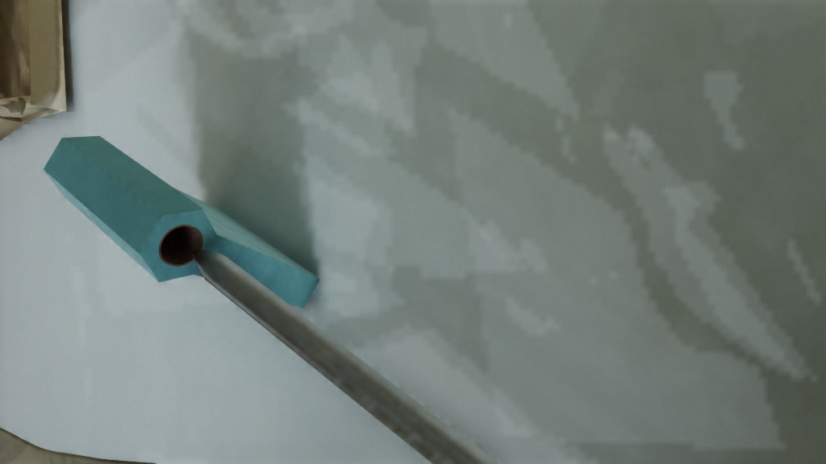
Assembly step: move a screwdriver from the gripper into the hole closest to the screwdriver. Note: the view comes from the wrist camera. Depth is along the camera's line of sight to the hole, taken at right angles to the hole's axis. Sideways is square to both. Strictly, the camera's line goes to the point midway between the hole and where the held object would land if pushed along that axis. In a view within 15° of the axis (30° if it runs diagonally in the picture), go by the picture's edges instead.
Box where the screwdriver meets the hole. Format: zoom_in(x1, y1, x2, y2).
zoom_in(140, 210, 270, 340)
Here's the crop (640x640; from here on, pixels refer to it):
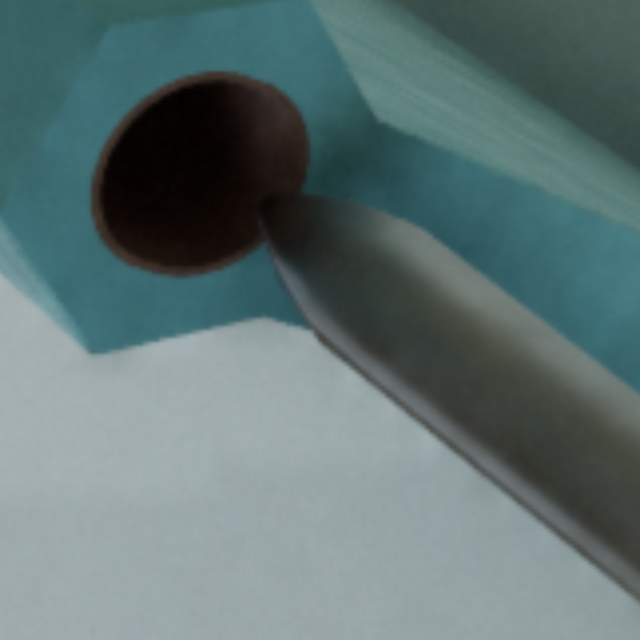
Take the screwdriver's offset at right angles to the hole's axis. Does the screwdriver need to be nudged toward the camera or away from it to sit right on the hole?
Toward it
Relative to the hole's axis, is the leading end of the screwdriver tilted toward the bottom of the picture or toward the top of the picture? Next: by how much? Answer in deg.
Up, 0.4 deg
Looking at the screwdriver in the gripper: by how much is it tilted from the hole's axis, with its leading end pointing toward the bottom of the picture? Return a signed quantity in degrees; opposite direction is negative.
-0.4
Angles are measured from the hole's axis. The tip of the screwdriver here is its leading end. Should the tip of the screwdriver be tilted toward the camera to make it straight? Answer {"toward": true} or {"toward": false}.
{"toward": false}
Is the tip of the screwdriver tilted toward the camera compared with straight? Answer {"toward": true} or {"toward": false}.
{"toward": true}
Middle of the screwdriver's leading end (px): (272,206)
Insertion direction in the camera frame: [-0.72, -0.39, 0.58]
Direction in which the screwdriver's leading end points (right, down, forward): [-0.74, -0.43, 0.52]
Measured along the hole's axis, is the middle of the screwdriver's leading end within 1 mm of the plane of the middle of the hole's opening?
Yes
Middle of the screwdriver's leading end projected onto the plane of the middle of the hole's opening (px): (266,202)
